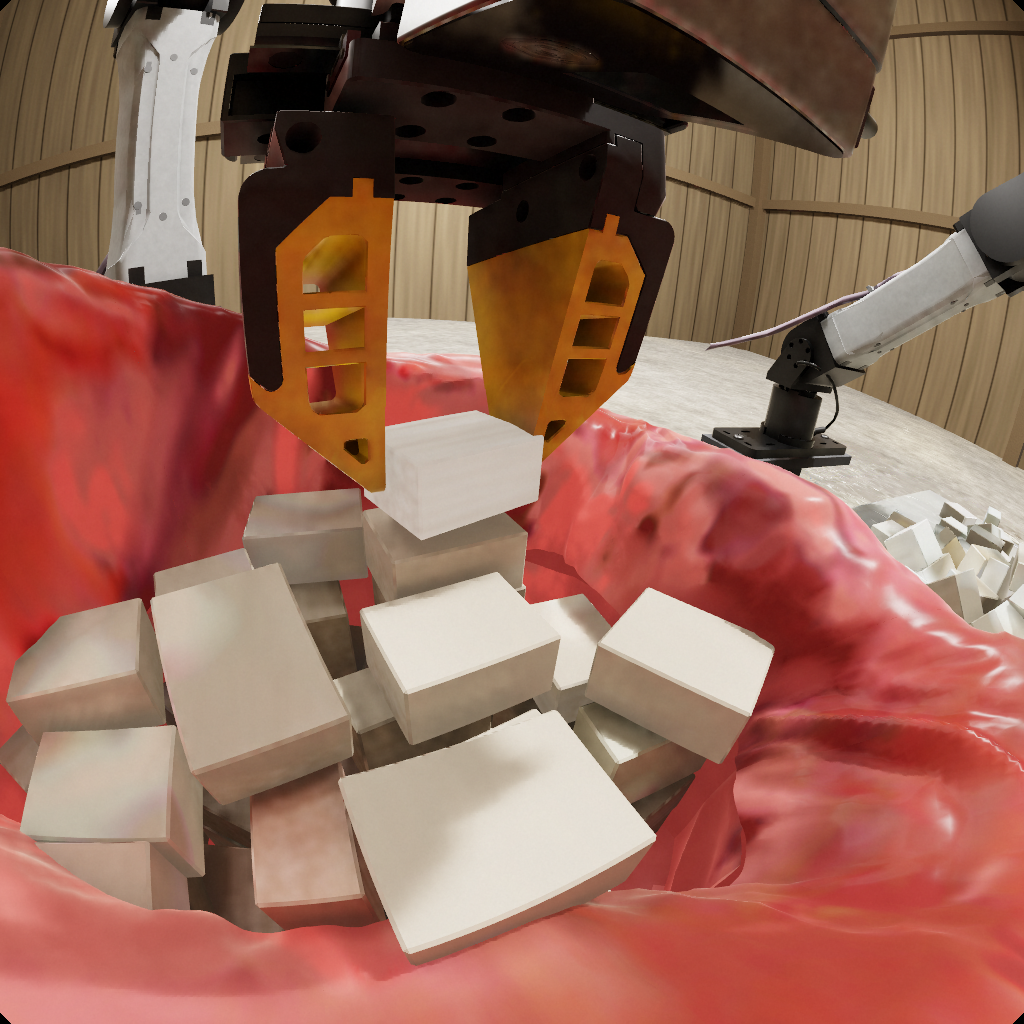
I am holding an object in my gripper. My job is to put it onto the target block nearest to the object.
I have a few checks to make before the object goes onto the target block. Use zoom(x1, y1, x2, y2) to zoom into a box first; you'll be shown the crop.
zoom(310, 340, 640, 670)
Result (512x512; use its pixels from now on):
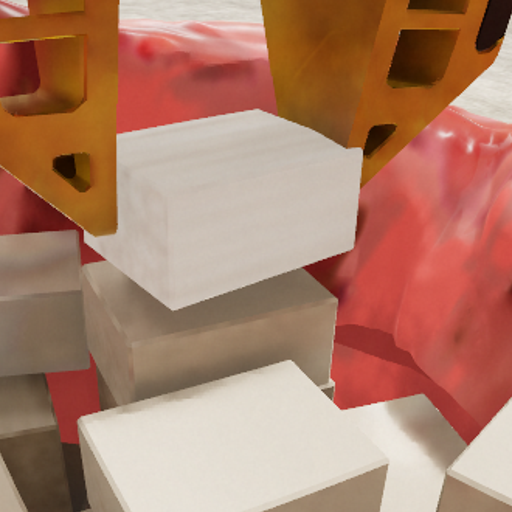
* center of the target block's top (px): (205, 280)
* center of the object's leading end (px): (219, 247)
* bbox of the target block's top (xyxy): [78, 230, 341, 346]
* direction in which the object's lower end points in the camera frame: [-0.07, 0.89, 0.45]
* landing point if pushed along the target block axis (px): (218, 279)
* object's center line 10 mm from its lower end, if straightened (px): (220, 189)
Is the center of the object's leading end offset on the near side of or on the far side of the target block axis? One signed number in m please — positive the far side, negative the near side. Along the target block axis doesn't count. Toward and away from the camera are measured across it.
0.000
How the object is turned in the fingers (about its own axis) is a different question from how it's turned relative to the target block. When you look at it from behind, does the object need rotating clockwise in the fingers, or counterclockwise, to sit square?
clockwise
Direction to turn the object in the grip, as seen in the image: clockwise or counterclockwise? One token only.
clockwise
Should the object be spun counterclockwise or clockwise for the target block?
Clockwise
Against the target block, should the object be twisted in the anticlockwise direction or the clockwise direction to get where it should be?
clockwise
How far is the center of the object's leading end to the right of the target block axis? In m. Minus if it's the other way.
0.002
